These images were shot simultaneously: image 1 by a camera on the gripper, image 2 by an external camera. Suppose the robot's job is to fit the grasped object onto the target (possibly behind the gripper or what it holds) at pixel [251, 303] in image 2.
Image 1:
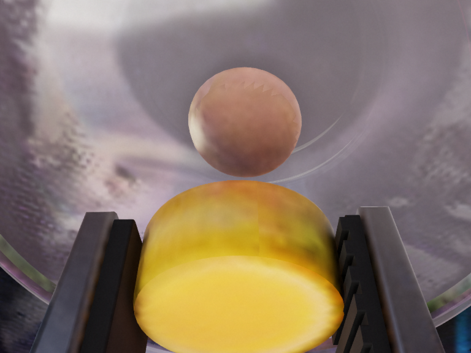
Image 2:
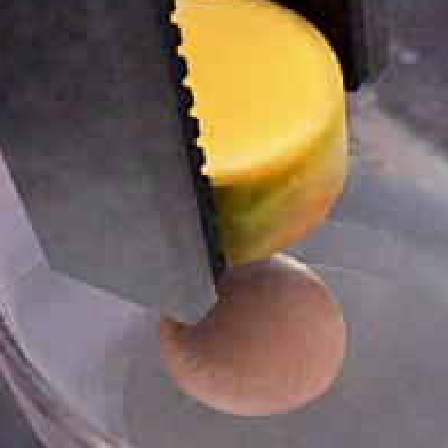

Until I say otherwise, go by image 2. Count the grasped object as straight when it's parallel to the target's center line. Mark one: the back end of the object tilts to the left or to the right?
left
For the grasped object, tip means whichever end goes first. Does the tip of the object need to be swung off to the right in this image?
No.
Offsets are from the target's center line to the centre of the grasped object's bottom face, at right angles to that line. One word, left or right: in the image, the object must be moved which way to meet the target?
right
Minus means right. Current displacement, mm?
4.6 mm
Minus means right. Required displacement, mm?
-4.6 mm
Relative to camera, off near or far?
Far
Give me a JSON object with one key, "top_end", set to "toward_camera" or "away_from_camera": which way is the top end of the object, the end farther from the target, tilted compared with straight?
{"top_end": "away_from_camera"}
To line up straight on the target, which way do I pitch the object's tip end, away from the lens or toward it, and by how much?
Away from the lens, 2.2°
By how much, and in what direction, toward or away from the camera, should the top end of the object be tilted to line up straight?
2.2° toward the camera
